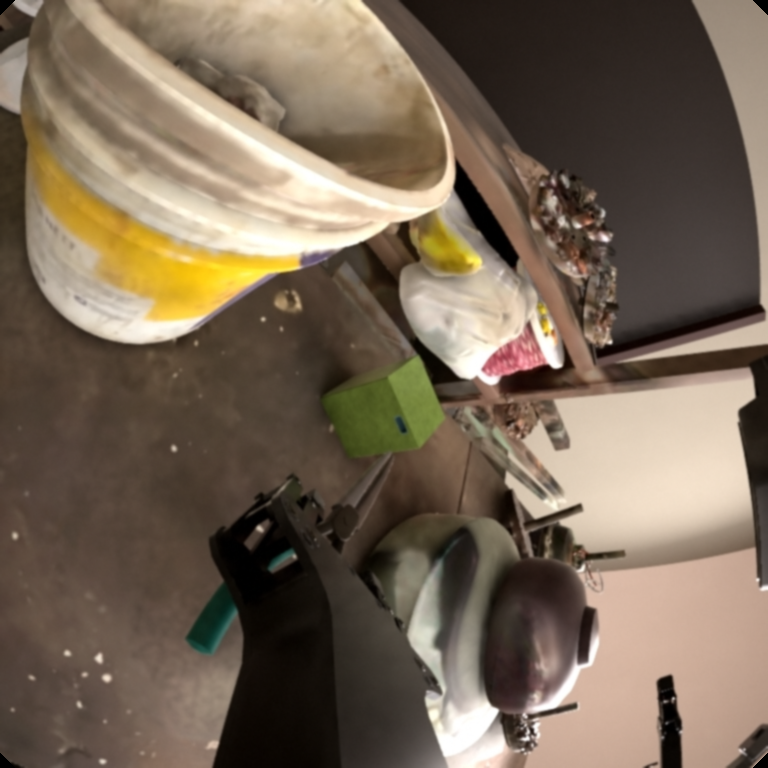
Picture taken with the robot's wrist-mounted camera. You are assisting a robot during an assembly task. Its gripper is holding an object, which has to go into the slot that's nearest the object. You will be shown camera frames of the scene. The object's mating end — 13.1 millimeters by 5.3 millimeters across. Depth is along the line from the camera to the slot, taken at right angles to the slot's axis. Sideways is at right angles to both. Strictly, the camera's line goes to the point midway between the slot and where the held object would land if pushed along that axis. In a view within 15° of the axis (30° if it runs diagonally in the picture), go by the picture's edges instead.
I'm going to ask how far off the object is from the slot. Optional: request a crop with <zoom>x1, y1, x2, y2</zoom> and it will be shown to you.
<zoom>340, 400, 450, 510</zoom>
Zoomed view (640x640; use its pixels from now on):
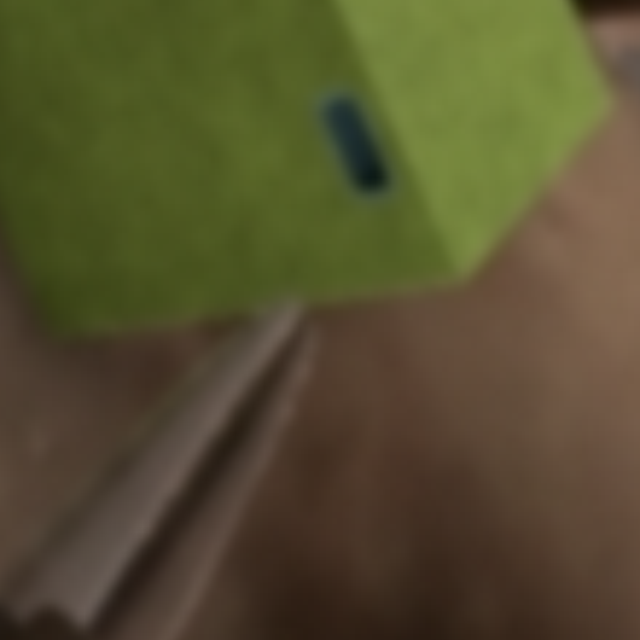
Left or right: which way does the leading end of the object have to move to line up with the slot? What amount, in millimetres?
Left, 10.1 mm
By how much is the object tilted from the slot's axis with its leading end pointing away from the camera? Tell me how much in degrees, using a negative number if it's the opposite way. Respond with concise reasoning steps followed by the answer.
If it were straight, the object would be seen about 46° from end-on
It's seen about 32° from end-on
Its back end leans 46 - 32 = 14° toward the camera, so its leading end points away from the camera
Answer: 14
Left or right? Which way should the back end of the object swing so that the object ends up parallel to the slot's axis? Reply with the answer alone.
Left
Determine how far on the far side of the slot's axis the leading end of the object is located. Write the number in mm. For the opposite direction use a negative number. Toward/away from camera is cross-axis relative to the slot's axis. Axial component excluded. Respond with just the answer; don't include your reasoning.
2.9
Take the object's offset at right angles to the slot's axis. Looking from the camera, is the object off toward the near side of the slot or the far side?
Far side
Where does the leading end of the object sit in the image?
(299, 314)
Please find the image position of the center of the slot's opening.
(355, 145)
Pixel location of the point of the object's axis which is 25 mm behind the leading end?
(232, 409)
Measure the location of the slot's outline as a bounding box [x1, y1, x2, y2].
[316, 94, 395, 195]
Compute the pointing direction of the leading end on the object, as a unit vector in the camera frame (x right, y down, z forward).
[0.32, -0.27, 0.91]
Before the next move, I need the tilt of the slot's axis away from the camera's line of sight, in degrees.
41°
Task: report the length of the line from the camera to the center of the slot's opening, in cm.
28.2 cm
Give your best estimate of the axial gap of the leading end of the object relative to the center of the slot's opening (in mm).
26.6 mm
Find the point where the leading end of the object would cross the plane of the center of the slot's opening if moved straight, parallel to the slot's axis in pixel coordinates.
(398, 210)
